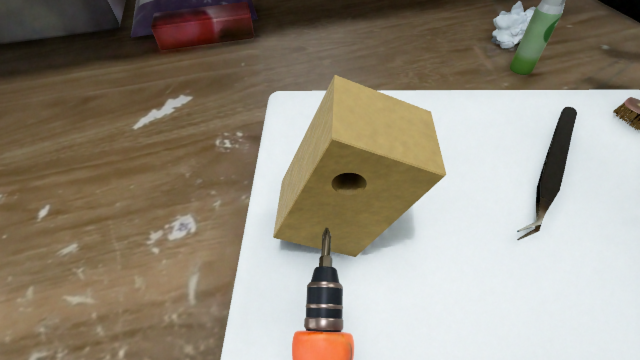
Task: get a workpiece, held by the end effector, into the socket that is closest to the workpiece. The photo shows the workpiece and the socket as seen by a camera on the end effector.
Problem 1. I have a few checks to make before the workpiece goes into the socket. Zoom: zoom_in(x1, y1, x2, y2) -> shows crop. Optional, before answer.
zoom_in(240, 90, 510, 360)
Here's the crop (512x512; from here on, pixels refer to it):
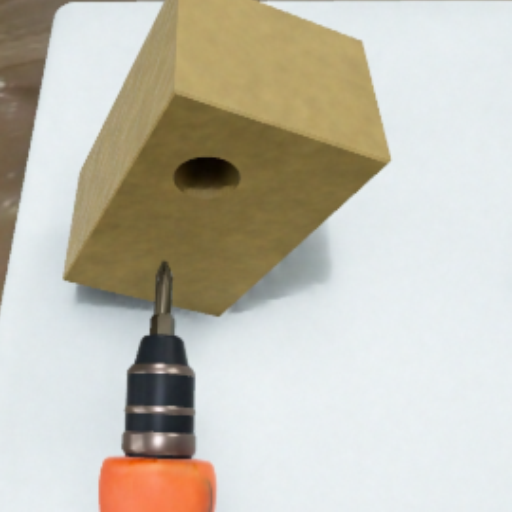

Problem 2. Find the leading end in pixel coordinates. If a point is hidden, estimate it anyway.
[164, 261]

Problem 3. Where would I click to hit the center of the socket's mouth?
[206, 178]

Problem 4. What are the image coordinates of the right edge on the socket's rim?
[240, 179]

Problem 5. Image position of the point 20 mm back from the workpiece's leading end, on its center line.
[160, 382]

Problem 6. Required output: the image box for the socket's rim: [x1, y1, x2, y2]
[173, 156, 240, 198]

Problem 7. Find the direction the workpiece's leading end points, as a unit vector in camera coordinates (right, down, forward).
[0.04, -0.92, 0.38]

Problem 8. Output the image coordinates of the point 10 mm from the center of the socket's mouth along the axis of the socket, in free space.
[206, 225]

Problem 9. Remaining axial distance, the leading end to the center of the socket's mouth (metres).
0.0132 m

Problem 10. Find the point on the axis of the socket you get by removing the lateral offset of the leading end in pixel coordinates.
[206, 241]

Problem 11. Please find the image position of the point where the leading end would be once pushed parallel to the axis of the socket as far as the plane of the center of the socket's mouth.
[167, 199]

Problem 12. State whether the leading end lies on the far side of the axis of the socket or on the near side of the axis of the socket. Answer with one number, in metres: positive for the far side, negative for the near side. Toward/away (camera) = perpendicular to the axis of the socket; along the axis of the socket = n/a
0.0067

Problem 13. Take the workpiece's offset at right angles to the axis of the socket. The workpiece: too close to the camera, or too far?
Too far

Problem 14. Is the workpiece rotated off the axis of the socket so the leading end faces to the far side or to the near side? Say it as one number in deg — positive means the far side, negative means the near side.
-17

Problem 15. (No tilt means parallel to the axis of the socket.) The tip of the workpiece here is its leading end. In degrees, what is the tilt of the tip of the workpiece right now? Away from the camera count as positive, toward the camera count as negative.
-17°

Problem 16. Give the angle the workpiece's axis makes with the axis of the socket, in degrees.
17

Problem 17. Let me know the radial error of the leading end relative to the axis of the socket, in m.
0.0097
